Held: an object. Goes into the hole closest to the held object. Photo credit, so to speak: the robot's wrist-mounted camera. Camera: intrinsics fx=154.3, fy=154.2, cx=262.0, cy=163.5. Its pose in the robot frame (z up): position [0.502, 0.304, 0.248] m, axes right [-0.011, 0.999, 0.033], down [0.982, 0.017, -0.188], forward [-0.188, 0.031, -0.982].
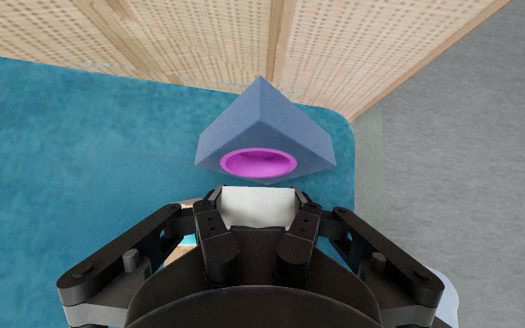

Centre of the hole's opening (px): x=258, y=166
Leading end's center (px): x=258, y=187
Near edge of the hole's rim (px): x=258, y=150
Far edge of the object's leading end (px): x=258, y=187
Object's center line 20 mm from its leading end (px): x=258, y=210
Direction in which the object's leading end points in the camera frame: [0.03, -0.99, 0.16]
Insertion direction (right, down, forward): [0.00, -0.92, 0.40]
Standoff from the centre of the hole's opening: 22.9 mm
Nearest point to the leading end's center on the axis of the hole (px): x=258, y=188
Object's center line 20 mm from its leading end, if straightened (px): x=258, y=210
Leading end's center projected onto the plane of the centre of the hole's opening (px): x=259, y=164
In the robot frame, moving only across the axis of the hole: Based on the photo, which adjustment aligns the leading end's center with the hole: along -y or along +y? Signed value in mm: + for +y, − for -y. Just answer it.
-0.4
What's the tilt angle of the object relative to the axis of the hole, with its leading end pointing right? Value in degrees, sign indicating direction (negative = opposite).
+1
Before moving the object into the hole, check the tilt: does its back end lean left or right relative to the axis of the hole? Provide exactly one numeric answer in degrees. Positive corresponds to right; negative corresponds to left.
-1
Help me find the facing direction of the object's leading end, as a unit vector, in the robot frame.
[-1.00, 0.02, 0.03]
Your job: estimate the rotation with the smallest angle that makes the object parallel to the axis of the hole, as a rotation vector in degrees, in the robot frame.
[0, -14, 1]
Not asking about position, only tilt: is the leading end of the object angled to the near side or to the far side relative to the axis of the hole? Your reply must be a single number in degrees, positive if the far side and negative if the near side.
-14
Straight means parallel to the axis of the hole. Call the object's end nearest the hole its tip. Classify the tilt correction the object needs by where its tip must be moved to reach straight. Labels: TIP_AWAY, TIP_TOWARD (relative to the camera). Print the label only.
TIP_AWAY
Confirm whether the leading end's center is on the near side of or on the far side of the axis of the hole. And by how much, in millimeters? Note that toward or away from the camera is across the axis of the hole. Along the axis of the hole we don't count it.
Can't tell exactly from this view: somewhere between 6.0 mm to the near side and 6.0 mm to the far side. I'd look again from closer, or from another side.
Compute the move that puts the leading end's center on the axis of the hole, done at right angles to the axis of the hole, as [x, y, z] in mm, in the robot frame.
[0.9, -0.4, -4.0]
